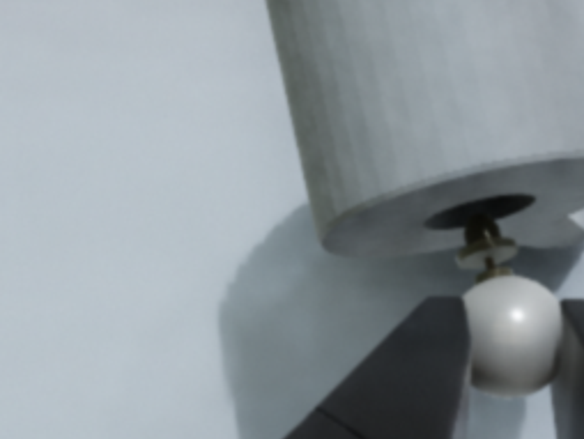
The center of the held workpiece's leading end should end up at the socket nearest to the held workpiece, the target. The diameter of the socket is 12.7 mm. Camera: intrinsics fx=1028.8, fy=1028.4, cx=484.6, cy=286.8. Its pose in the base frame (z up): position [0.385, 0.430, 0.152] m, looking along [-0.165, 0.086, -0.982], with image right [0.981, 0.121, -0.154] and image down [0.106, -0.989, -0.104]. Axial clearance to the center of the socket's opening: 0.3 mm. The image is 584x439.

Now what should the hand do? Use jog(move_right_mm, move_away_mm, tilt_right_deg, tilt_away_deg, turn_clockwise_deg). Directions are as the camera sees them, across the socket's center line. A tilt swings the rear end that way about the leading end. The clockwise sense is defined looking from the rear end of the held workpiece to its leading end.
jog(0.3, 0.5, -1, 7, 0)
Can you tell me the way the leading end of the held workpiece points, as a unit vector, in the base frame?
[-0.38, 0.92, -0.11]
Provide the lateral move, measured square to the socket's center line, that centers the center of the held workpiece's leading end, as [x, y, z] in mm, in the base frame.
[0.2, 0.1, -0.5]
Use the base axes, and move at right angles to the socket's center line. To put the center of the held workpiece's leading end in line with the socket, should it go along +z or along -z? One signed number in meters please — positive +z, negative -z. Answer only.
0.000
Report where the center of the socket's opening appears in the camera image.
(479, 212)
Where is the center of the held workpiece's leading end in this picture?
(477, 215)
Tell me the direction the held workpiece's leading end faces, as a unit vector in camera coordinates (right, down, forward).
[-0.24, -0.94, 0.25]
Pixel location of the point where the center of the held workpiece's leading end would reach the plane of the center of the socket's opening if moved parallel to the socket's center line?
(476, 212)
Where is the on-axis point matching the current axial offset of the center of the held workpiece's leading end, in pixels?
(480, 215)
